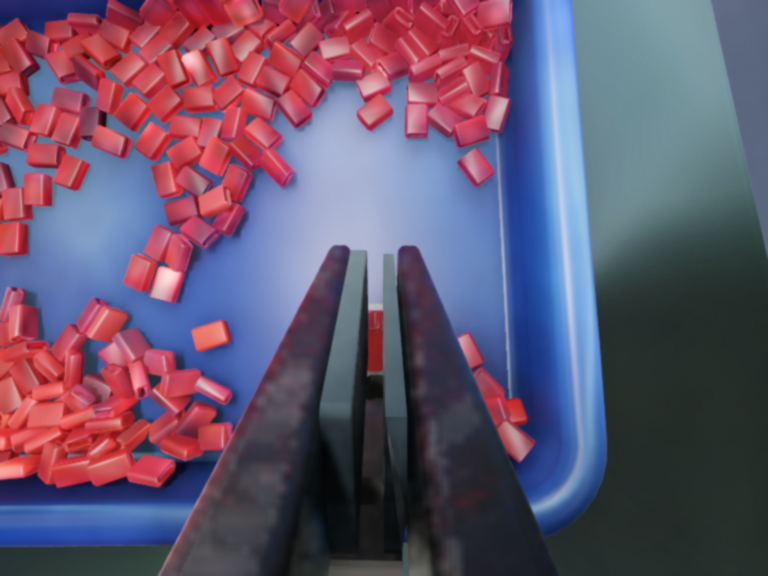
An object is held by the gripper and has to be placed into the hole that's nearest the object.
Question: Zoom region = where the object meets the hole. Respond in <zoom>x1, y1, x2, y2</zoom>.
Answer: <zoom>290, 290, 450, 450</zoom>
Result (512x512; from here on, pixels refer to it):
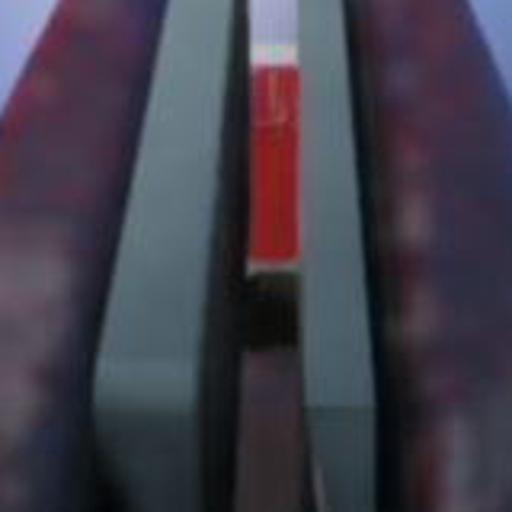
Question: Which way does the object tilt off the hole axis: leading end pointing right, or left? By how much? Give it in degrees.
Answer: Left, 1°
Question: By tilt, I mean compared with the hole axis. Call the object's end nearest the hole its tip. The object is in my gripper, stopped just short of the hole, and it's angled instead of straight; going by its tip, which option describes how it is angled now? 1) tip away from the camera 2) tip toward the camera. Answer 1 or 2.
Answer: 1
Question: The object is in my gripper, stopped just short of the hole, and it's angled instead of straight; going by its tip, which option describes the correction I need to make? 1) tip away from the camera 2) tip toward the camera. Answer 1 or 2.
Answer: 2
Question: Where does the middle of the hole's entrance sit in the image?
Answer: [275, 310]
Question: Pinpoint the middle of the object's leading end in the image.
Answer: [273, 227]
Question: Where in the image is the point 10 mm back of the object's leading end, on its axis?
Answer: [271, 110]
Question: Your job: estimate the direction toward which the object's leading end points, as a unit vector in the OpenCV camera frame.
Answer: [0.00, 0.84, 0.54]
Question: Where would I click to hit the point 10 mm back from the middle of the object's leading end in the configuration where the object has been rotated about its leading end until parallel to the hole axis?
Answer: [269, 97]
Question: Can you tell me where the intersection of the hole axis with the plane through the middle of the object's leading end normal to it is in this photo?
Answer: [272, 226]
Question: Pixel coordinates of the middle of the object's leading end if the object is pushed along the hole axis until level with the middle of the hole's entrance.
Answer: [275, 311]
